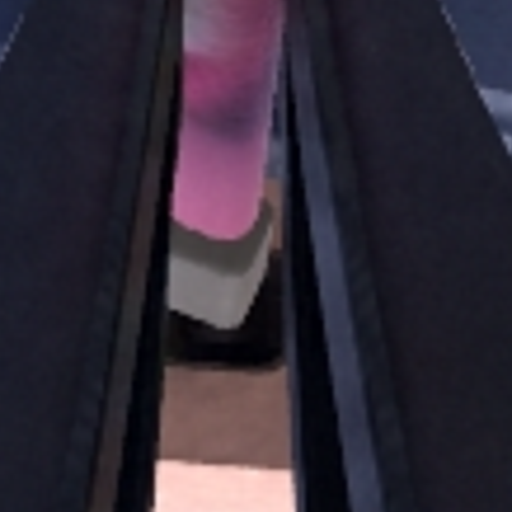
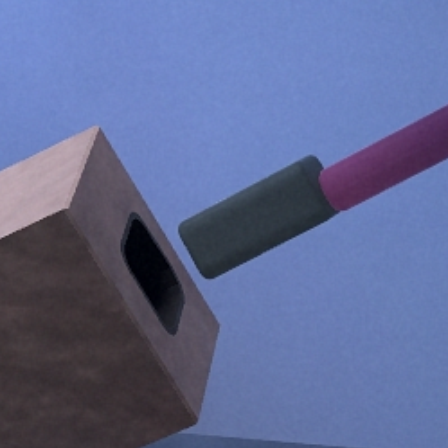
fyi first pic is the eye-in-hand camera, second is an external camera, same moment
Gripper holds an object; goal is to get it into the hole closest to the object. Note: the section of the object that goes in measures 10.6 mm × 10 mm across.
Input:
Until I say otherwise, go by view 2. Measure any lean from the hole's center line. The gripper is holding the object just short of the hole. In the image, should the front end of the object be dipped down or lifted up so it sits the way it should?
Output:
up
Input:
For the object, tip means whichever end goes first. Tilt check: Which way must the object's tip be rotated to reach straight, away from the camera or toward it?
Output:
The tip must be rotated 5° toward the camera.
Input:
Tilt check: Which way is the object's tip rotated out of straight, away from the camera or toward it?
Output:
The tip is rotated 5° away from the camera.
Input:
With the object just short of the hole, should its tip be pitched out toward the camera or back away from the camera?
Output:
Out toward the camera
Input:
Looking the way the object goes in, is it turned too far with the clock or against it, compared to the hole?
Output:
With it
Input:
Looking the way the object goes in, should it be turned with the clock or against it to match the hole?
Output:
Against it
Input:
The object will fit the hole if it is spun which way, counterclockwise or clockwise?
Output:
counterclockwise
